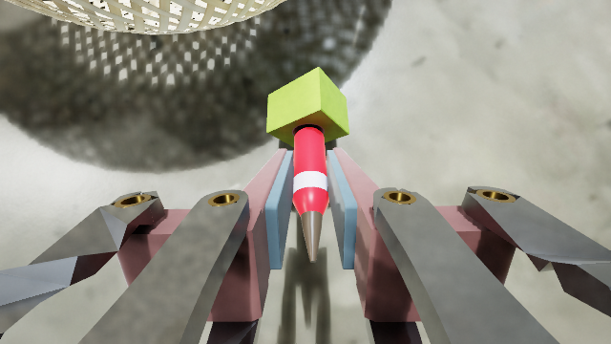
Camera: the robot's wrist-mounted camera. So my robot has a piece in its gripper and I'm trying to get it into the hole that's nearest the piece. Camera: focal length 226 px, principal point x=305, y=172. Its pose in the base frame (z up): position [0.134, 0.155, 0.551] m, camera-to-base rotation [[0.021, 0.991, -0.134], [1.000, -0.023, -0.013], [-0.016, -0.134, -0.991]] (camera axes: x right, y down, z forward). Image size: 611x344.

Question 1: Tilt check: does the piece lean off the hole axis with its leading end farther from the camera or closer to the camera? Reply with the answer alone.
farther
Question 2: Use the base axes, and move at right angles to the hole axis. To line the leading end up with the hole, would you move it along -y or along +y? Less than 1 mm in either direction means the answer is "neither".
neither
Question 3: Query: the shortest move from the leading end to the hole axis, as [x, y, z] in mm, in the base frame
[0.1, -0.4, -0.6]
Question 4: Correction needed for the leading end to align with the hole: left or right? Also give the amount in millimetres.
0 mm
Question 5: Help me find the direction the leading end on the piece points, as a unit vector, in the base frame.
[-0.86, 0.00, -0.51]
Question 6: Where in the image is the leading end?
x=309, y=136
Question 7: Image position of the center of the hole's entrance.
x=308, y=132
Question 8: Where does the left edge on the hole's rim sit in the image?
x=293, y=132
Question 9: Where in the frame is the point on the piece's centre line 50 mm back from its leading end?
x=311, y=212
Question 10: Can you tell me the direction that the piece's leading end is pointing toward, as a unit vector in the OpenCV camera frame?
[-0.01, -0.78, 0.62]
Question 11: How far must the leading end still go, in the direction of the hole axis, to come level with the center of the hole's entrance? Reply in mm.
3 mm
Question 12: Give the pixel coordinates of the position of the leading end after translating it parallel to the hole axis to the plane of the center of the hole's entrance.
x=308, y=131
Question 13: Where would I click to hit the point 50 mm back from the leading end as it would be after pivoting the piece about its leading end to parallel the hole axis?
x=311, y=222
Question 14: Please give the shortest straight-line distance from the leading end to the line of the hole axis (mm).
1 mm
